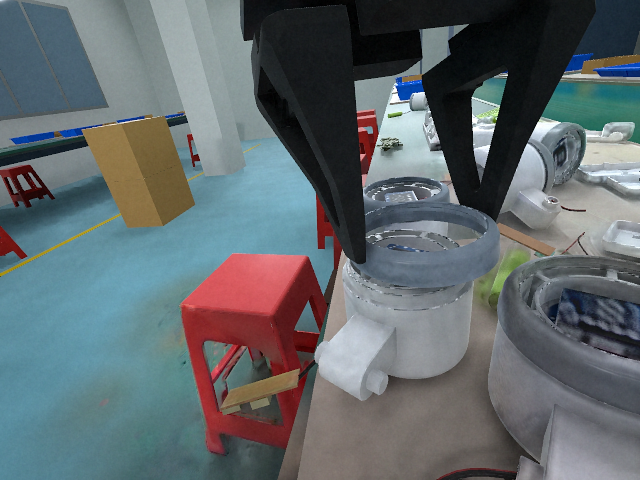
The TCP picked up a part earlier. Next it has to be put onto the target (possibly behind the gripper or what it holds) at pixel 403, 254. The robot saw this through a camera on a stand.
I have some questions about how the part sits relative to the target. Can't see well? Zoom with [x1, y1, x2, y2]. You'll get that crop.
[240, 140, 560, 460]
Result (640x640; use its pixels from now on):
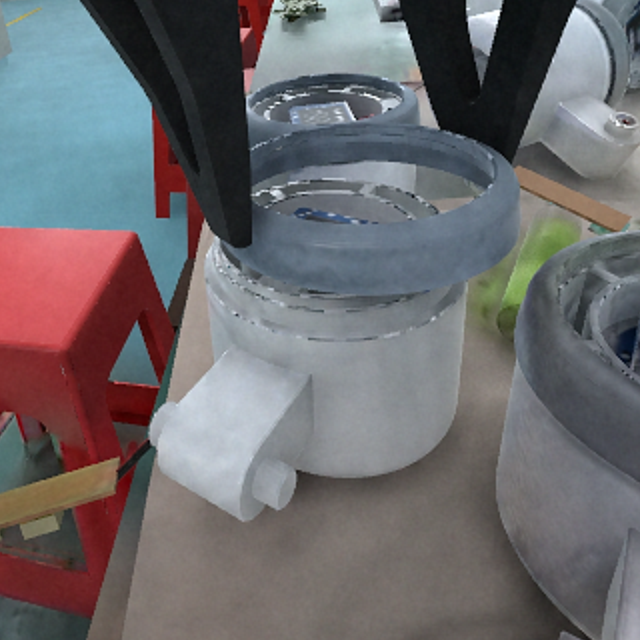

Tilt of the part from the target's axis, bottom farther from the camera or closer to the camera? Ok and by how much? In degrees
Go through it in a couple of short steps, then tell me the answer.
Bottom at (358, 214)
10 mm back along its center line: (357, 171)
If it were straight, that would be at (358, 172)
The difference has a component of 0.5 px farther from the camera
At about 2.09 px/mm, that's 0.5 / 2.09 = 0.2 mm
Its rear end leans asin(0.2 / 10) = 1° that way, so its bottom points closer to the camera
So: 1° closer

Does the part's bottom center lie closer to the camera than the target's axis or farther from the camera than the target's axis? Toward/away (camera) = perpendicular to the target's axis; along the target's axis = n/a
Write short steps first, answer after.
Bottom at (358, 214), target at (327, 228)
Gap along the axis ≈ 5.3 mm
Pushed straight on, it lands at (357, 235)
Its miss has a component of 6.9 px closer to the camera
Scale that way ≈ 2.33 px/mm
Offset = 6.9 / 2.33 = 3.0 mm
So: closer

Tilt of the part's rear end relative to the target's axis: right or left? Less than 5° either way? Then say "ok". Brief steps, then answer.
Bottom at (358, 214)
10 mm back along its center line: (357, 171)
If it were straight, that would be at (358, 172)
The difference has a component of 0.8 px left
At about 5.08 px/mm, that's 0.8 / 5.08 = 0.2 mm
Its rear end leans asin(0.2 / 10) = 1° that way, so its bottom points right
So: ok

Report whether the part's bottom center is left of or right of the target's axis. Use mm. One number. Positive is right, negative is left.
6.4
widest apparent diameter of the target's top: 241 px
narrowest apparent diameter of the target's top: 120 px
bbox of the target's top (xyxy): [214, 178, 455, 297]
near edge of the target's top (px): (325, 298)
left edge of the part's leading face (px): (220, 215)
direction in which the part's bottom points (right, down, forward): [0.15, 0.89, 0.43]
